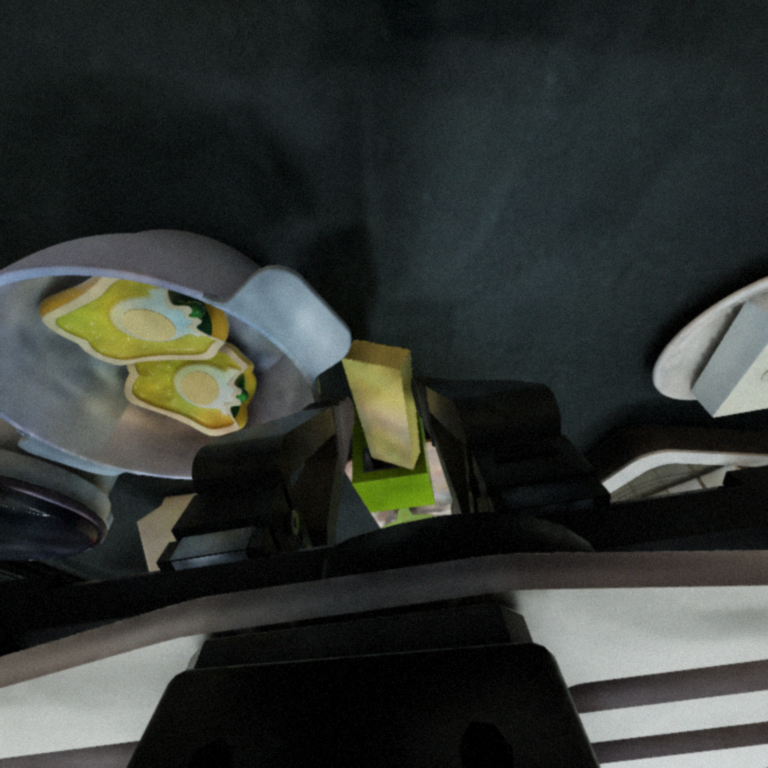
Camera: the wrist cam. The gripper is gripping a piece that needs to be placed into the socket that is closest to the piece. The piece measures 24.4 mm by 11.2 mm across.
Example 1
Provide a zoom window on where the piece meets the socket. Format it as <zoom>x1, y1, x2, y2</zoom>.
<zoom>300, 320, 500, 520</zoom>
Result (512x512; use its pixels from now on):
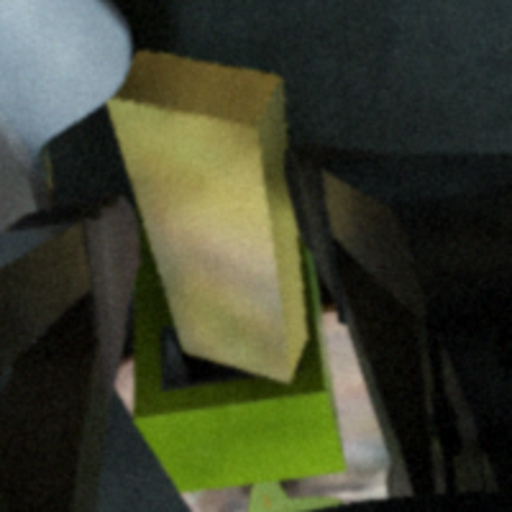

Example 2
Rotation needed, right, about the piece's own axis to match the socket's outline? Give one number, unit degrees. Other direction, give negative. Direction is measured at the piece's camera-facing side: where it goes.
25

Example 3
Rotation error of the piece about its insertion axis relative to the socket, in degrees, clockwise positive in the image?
+25

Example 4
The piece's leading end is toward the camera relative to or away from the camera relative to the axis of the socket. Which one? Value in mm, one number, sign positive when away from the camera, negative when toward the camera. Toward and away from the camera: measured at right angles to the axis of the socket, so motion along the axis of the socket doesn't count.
-3.0

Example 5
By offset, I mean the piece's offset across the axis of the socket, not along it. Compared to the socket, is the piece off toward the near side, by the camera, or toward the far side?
Toward the near side, 3.0 mm.

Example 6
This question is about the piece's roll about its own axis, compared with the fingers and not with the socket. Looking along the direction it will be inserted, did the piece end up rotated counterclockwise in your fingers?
No

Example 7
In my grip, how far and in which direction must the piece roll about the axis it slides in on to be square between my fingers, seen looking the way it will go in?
28° counterclockwise

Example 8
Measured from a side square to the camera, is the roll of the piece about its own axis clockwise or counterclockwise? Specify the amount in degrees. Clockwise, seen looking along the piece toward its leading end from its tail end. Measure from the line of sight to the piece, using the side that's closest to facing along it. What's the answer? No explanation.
Clockwise, 31°

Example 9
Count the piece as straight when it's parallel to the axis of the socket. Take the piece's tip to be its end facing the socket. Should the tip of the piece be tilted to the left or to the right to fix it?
The tip should be tilted to the right.

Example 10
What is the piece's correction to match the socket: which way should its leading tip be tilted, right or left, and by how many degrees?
Right, 5 degrees
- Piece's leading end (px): (245, 346)
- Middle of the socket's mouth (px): (228, 348)
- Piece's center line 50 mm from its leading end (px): (215, 198)
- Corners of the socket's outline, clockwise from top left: (167, 329), (286, 311), (293, 368), (168, 386)
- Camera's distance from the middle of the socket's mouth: 19.6 cm
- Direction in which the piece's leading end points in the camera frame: [0.13, 0.66, 0.74]
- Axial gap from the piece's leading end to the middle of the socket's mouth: 3.4 mm
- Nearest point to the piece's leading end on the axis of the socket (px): (225, 341)
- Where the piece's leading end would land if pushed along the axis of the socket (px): (248, 353)
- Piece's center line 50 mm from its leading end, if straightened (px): (193, 205)
